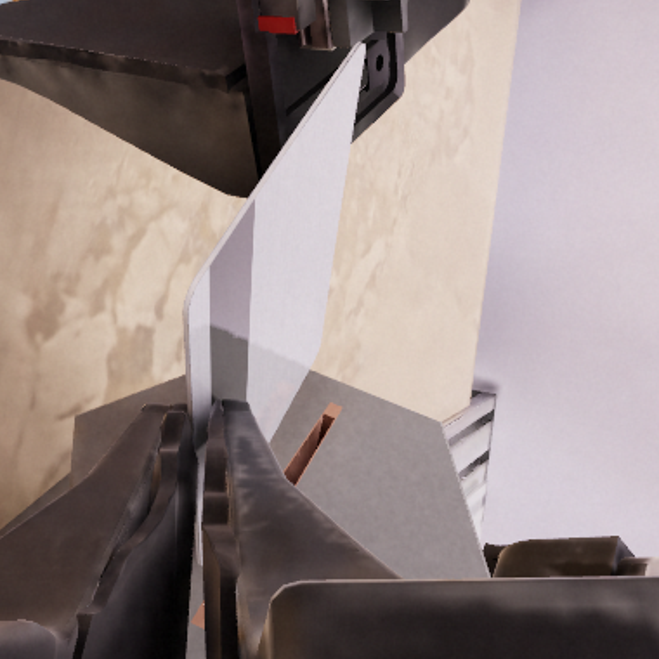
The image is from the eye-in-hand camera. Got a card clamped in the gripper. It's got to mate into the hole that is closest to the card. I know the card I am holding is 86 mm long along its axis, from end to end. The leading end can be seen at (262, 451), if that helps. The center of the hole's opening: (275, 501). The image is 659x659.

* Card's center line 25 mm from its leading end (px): (267, 387)
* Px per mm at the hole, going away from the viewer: 3.9
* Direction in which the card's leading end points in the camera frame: [-0.06, 0.60, 0.79]
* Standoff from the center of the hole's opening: 8 mm
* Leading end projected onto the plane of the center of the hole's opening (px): (258, 479)
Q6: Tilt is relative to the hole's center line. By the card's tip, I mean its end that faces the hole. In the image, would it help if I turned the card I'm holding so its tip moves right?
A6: No
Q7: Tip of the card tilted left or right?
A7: Right
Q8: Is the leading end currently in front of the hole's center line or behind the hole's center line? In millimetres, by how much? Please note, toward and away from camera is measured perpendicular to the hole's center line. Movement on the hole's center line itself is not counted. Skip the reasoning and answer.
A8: 5 mm behind
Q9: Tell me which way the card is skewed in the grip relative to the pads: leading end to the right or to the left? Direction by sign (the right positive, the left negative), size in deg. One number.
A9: -1
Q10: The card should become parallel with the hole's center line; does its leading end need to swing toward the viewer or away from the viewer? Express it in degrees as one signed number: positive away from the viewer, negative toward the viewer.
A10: -16
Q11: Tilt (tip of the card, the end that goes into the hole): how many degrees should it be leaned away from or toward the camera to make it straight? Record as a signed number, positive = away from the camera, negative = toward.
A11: -16°
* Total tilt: 16 degrees
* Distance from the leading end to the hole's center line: 6 mm
